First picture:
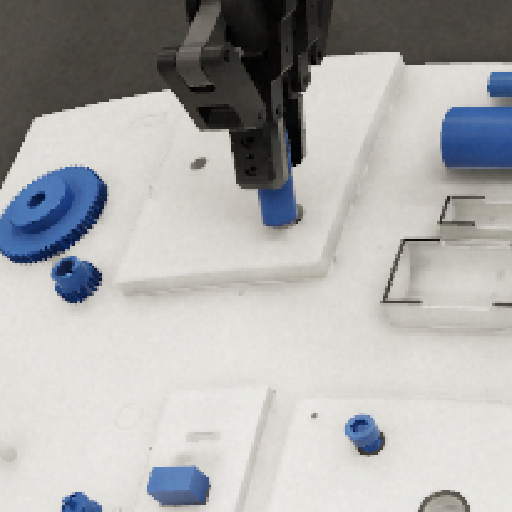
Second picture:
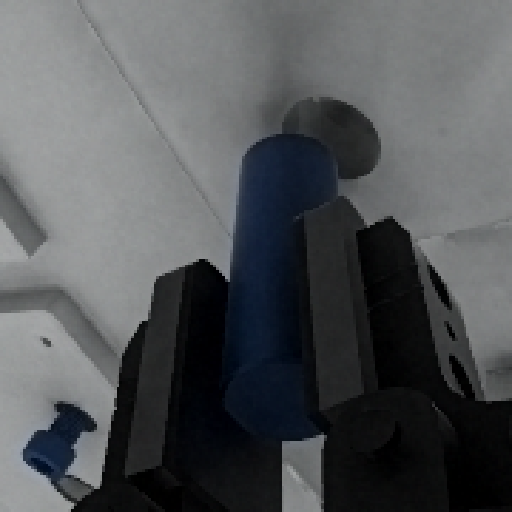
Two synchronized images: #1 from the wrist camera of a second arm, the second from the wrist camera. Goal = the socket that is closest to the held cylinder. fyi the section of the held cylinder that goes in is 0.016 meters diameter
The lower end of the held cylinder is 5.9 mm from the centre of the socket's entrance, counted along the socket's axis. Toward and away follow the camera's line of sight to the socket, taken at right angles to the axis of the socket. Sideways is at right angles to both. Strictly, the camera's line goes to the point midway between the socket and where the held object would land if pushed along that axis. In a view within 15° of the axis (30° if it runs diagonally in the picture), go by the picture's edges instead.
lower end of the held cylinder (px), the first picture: (280, 219)
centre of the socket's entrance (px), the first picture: (286, 216)
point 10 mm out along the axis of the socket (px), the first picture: (279, 204)
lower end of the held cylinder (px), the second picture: (289, 172)
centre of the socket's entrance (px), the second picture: (330, 140)
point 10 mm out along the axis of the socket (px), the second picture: (309, 177)
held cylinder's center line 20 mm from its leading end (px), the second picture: (288, 250)
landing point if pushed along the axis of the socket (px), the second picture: (301, 150)
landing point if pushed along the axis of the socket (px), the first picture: (284, 225)
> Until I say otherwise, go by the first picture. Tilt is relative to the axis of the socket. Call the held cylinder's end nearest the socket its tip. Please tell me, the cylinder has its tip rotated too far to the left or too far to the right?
Too far to the left.
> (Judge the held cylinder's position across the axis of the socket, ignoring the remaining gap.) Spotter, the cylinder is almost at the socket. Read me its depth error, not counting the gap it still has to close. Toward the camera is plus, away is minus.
+5.4 mm
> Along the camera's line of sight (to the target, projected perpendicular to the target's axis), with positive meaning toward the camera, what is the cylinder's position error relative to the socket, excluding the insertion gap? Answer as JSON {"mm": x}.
{"mm": 5.4}
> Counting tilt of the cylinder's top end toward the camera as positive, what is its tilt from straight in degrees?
-13.7°
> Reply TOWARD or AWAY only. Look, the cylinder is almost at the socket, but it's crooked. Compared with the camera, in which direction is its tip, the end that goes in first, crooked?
TOWARD
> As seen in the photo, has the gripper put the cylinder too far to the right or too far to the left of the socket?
It has put it too far to the left.
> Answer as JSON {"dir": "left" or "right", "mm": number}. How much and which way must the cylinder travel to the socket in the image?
{"dir": "right", "mm": 3.1}
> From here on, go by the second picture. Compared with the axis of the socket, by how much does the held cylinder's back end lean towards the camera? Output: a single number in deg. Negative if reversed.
13.2
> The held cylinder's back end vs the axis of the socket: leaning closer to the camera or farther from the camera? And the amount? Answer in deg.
13.2 degrees closer
